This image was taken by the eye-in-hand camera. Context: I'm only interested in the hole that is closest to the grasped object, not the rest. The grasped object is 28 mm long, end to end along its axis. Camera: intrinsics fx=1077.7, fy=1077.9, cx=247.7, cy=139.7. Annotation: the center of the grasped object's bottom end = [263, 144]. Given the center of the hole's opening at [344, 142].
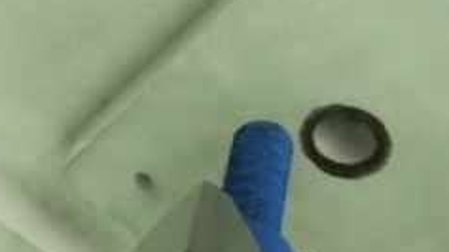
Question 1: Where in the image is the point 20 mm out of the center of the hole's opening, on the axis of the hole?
[318, 246]
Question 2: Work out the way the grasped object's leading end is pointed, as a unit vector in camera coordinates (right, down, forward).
[0.13, -0.64, 0.76]
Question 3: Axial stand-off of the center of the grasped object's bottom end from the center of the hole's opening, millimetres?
7.8 mm
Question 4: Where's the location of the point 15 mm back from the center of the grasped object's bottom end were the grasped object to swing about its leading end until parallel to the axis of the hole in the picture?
[235, 224]
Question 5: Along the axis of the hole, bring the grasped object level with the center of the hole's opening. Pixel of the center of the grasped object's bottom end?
[275, 107]
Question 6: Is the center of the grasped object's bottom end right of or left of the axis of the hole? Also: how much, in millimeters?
Left, 10.2 mm
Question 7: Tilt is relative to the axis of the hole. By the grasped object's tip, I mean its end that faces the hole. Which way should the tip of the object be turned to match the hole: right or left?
Right
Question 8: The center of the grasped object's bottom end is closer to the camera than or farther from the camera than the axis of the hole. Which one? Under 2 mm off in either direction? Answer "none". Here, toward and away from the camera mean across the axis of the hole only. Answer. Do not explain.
Closer
